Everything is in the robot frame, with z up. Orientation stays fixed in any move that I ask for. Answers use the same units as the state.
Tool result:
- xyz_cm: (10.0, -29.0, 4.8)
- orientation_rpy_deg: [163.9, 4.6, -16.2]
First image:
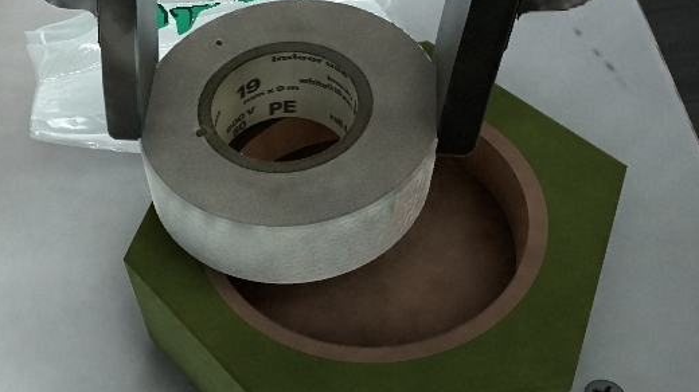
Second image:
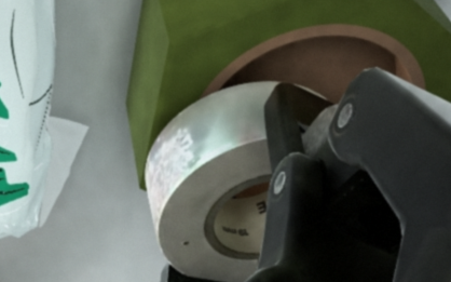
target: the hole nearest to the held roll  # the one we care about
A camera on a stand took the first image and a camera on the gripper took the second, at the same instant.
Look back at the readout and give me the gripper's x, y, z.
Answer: (10.0, -29.0, 4.8)
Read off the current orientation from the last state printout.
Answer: [163.9, 4.6, -16.2]
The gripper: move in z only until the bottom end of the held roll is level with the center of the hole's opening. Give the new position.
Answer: (10.0, -29.0, 4.7)
